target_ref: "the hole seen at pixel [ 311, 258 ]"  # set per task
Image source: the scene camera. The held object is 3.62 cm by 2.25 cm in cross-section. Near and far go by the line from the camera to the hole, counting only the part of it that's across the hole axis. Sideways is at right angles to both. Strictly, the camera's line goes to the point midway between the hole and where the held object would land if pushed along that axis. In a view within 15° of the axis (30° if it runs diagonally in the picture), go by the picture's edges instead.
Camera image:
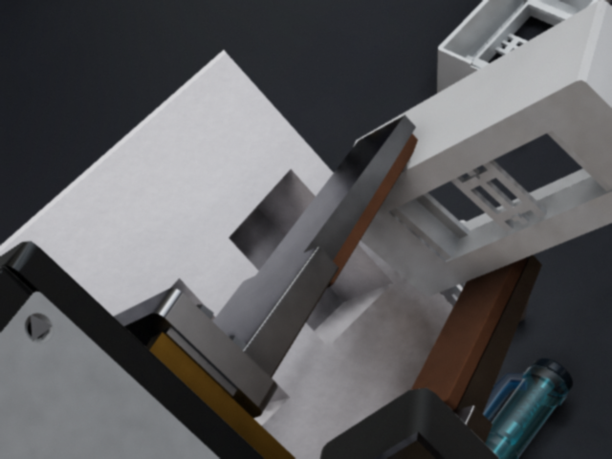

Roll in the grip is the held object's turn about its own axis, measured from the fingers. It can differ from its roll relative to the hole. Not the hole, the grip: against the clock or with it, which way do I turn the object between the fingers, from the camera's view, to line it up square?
with

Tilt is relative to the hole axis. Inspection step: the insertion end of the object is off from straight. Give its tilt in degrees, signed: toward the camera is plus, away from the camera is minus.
15°

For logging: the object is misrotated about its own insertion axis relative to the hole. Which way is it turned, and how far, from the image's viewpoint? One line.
counterclockwise 13 degrees

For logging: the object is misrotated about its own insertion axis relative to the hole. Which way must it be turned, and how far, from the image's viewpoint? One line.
clockwise 13 degrees

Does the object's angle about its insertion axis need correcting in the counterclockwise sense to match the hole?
No.

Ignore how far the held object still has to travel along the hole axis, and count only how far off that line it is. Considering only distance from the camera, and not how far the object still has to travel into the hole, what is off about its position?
It is too far from the camera

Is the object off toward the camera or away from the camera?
away from the camera

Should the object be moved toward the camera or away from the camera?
toward the camera
